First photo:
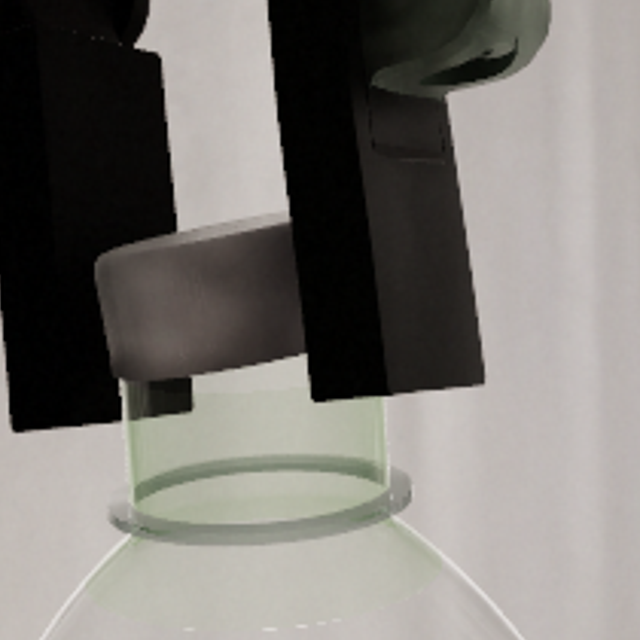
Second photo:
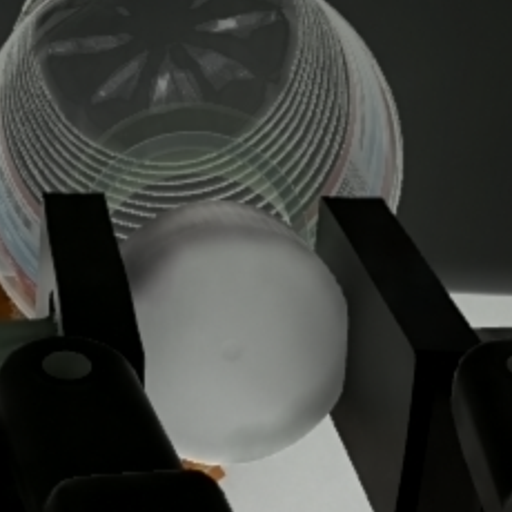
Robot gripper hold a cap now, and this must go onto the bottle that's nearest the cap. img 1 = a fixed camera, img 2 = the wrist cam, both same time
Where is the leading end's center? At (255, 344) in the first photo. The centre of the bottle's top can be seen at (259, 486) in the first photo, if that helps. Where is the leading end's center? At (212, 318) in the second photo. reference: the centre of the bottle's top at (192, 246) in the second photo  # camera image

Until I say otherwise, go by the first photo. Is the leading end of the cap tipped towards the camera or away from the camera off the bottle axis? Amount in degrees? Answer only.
Towards, 1°
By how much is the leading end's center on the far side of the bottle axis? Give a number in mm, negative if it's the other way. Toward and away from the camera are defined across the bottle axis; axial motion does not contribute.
4.8
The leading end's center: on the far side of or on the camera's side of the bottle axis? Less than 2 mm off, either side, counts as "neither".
Far side
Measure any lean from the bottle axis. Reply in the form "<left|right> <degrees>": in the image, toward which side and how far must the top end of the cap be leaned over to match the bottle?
right 8
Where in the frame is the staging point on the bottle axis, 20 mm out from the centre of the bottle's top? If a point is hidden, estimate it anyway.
(247, 269)
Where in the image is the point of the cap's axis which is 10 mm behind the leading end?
(234, 240)
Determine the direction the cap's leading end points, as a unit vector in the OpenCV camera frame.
[0.19, 0.98, 0.05]
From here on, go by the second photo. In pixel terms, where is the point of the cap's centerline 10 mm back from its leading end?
(229, 347)
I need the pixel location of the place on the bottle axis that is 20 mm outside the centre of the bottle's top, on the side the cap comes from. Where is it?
(198, 304)
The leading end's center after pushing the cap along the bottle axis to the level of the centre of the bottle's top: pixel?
(207, 281)
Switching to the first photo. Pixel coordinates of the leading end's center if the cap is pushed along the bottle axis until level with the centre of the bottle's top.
(262, 473)
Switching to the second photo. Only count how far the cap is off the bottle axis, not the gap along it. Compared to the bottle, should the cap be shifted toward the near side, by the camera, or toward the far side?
Toward the near side, 4.6 mm.
